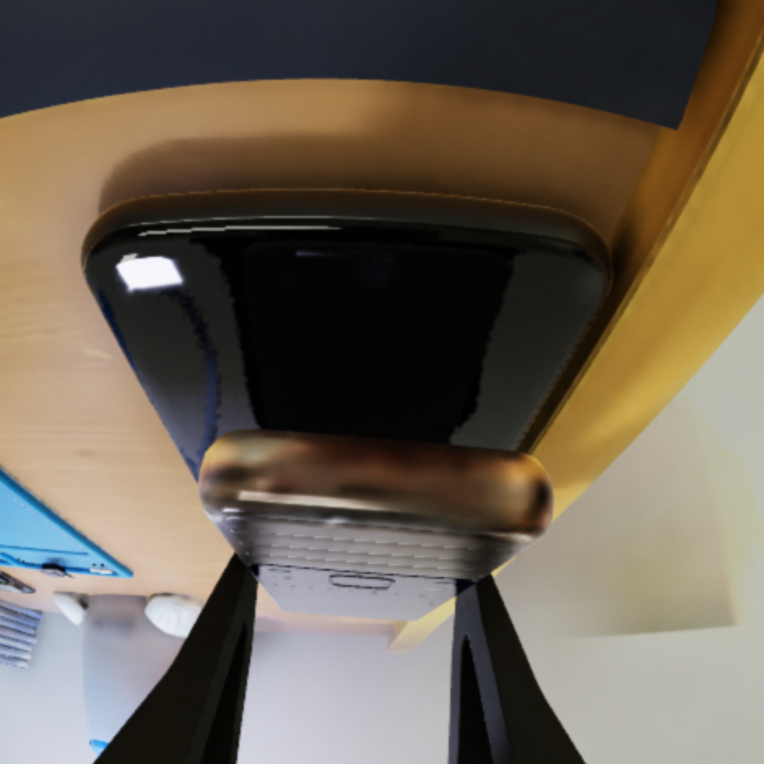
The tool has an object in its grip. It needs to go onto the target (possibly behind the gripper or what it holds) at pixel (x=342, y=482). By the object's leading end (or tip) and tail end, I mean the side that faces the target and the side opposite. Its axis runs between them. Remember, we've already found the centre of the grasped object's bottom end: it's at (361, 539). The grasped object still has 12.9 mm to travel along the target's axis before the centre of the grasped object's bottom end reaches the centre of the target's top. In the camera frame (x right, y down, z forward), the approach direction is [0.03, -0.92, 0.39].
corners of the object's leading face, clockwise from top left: (205, 416), (558, 446), (422, 586), (281, 575)
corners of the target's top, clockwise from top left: (56, 240), (637, 256), (442, 566), (240, 559)
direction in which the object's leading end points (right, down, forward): [0.07, -0.94, 0.33]
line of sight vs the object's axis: 76°
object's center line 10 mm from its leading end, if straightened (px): (360, 586)
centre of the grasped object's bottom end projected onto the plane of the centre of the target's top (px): (362, 482)

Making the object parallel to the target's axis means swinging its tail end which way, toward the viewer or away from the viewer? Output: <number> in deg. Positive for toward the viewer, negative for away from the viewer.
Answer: 3

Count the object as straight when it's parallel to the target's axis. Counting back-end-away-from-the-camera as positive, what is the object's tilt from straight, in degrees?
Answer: 3 degrees

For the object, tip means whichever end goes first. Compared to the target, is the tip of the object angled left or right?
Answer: Right.

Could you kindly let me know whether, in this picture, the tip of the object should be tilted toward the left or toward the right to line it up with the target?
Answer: The tip should be tilted toward the left.
